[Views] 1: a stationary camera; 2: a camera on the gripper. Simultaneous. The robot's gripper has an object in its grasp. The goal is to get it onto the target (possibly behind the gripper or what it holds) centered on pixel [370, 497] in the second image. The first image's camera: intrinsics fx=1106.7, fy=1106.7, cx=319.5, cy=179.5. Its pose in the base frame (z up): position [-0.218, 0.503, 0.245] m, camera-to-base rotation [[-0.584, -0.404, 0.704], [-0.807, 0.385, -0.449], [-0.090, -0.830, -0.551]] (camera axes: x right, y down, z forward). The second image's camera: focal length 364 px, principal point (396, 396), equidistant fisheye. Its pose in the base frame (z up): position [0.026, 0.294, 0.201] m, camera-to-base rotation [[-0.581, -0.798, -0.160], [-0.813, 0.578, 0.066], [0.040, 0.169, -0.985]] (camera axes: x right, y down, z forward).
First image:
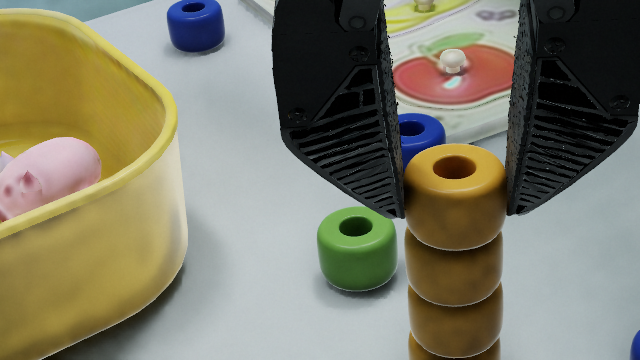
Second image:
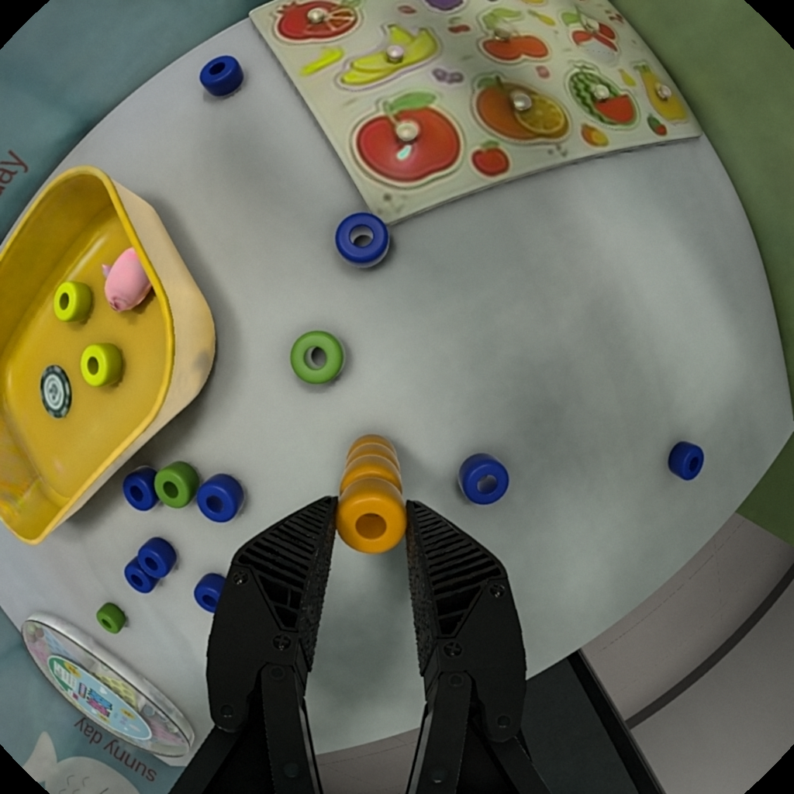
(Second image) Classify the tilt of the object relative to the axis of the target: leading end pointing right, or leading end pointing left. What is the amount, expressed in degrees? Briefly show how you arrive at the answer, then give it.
Leading end at (371, 505)
10 mm back along its center line: (371, 515)
If it were straight, that would be at (371, 516)
The difference has a component of 0.2 px right
At about 2.5 px/mm, that's 0.2 / 2.5 = 0.1 mm
Its rear end leans asin(0.1 / 10) = 1° that way, so its leading end points left
Answer: left, 1°
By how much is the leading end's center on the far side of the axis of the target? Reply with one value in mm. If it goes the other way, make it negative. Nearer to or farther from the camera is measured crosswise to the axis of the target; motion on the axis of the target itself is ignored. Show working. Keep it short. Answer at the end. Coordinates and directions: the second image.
The second image: leading end at (371, 505), target at (370, 497)
The first image: leading end at (455, 224), target at (453, 226)
Let g be the gap along the axis, d the offset away from the second image's camera, and s the offset to the right in the second image
s ≈ 0.7 mm
In the second image it looks 3.3 mm out along the axis: 0.43 g + 0.9 d = 3.3
In the first image it looks 0.4 mm out along the axis: 0.81 g - 0.59 d + 0.01 s = 0.4
Solving: g = 2.3 mm, d = 2.5 mm
Answer: 2.5
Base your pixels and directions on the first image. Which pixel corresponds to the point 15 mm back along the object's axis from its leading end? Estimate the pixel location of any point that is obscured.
(454, 179)
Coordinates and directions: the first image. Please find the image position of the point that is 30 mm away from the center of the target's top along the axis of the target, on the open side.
(450, 135)
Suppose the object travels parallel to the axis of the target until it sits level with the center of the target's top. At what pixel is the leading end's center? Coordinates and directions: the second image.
(371, 502)
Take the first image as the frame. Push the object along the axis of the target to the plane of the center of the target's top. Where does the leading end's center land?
(455, 231)
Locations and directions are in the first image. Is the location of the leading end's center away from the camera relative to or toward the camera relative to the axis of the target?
toward
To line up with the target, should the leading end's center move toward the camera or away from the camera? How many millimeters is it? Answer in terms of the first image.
away, 2.5 mm
